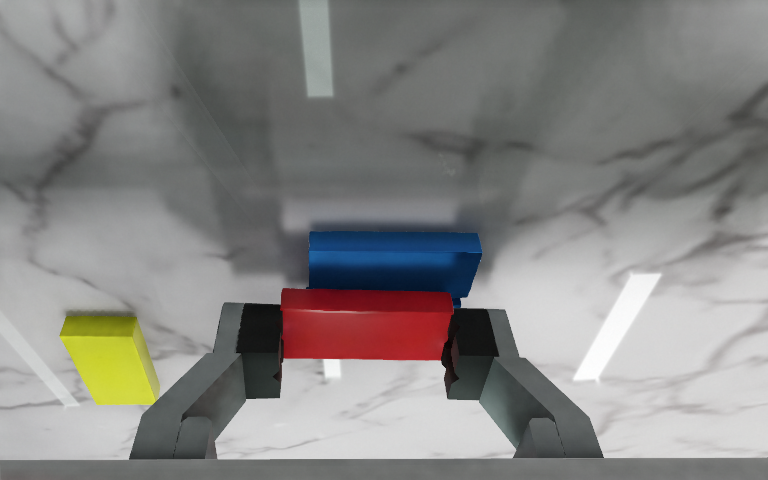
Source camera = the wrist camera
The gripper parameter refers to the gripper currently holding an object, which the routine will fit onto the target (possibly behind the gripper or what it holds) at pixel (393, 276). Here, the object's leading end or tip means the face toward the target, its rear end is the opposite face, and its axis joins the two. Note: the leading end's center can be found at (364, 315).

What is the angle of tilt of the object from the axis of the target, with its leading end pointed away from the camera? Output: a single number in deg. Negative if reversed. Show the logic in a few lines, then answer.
If it were straight, the object would be seen about 57° from end-on
It's seen about 48° from end-on
Its rear end leans 57 - 48 = 9° towards the camera, so its leading end points away from the camera
Final answer: +9
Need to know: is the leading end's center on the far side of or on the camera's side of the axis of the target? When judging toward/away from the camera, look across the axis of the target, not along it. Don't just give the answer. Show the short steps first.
Leading end at (364, 315), target at (393, 276)
Gap along the axis ≈ 4.7 mm
Pushed straight on, it lands at (364, 300)
Its miss has a component of 21.4 px away from the camera
Scale that way ≈ 2.23 px/mm
Offset = 21.4 / 2.23 = 9.6 mm
Final answer: Far side
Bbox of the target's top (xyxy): [307, 251, 484, 299]
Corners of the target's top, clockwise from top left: (307, 251), (484, 252), (468, 299), (308, 299)
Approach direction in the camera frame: [-0.07, -0.76, 0.65]
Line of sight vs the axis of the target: 53°
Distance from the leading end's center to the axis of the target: 12.6 mm
